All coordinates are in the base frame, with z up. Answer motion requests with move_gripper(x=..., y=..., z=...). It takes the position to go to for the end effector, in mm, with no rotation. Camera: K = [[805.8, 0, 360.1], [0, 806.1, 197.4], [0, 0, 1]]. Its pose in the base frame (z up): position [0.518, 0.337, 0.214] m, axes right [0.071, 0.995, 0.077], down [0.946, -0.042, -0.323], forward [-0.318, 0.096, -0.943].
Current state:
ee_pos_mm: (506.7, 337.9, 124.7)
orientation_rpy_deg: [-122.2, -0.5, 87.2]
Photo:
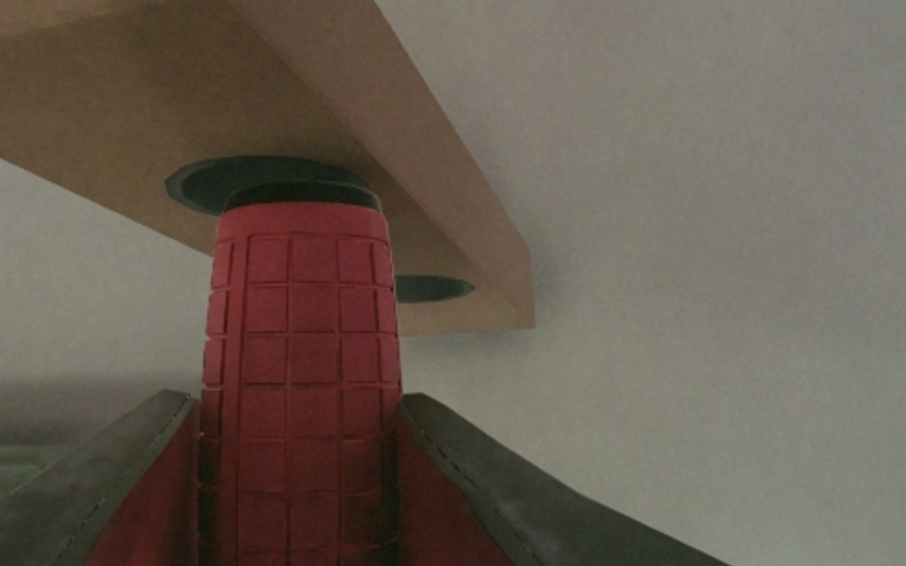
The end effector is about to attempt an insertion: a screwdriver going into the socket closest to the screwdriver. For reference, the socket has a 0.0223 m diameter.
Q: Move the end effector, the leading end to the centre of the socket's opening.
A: move_gripper(x=503.5, y=333.8, z=114.4)
